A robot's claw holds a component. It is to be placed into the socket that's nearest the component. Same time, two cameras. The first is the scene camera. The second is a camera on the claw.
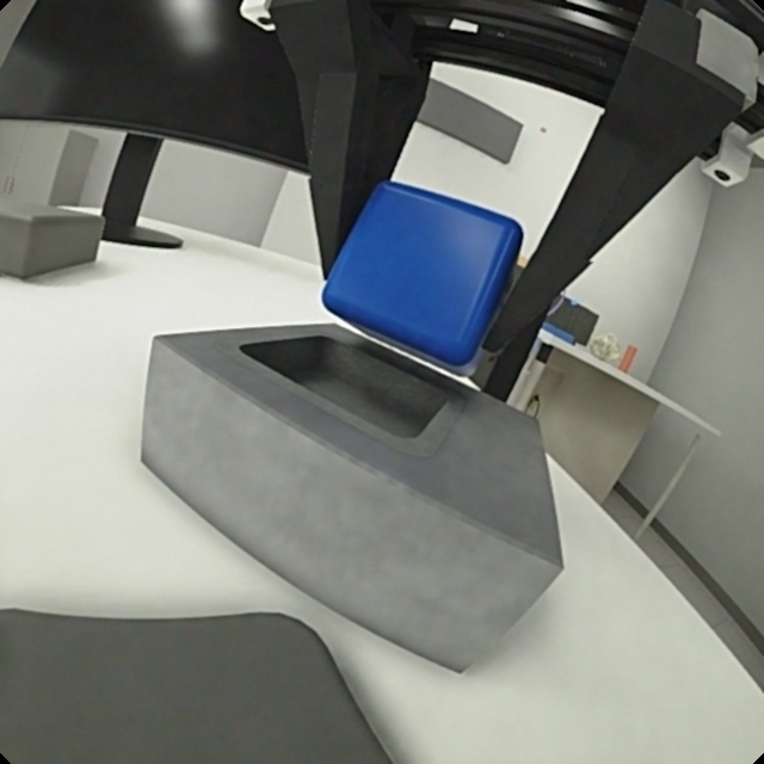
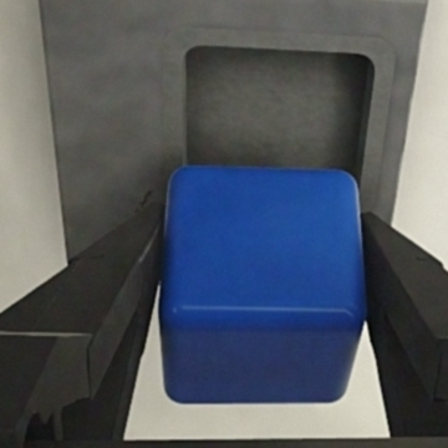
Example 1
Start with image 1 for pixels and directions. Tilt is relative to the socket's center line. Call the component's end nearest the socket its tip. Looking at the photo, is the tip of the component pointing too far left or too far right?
It's pointing too far left.

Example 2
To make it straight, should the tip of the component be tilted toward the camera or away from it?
The tip should be tilted 14° away from the camera.

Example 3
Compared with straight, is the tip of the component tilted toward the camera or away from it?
The tip is tilted 14° toward the camera.

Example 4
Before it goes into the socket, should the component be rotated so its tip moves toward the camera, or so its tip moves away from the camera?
It should be rotated so its tip moves away from the camera.

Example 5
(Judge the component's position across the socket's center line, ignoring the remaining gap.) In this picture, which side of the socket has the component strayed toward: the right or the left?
It has strayed toward the right.

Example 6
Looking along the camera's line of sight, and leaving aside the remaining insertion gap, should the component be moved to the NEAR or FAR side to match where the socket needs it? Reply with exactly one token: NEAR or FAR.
NEAR

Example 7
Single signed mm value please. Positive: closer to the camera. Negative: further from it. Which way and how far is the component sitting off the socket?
-18.5
